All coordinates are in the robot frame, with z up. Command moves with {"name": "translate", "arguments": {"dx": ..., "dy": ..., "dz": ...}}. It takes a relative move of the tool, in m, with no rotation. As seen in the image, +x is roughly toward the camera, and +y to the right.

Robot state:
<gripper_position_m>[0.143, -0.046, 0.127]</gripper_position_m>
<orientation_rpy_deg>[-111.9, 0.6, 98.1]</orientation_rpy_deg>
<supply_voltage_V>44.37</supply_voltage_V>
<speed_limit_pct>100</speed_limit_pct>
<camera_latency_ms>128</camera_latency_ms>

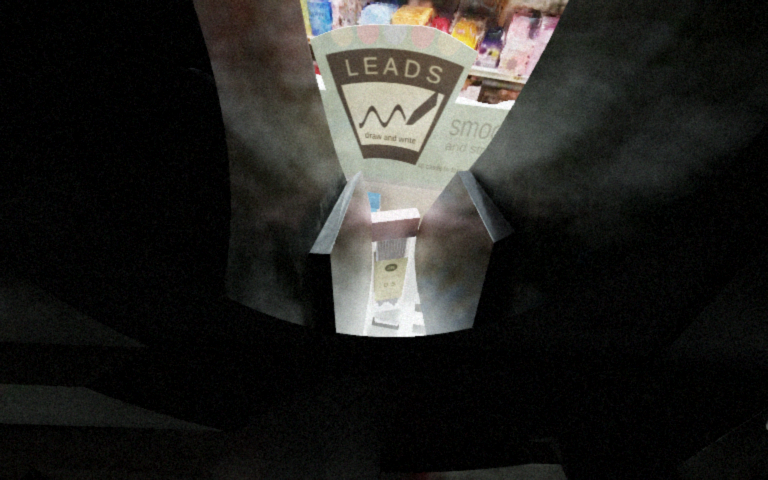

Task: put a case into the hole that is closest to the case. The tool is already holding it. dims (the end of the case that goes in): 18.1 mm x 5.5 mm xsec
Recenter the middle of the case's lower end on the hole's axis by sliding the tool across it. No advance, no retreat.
{"name": "translate", "arguments": {"dx": 0.000, "dy": 0.000, "dz": 0.000}}
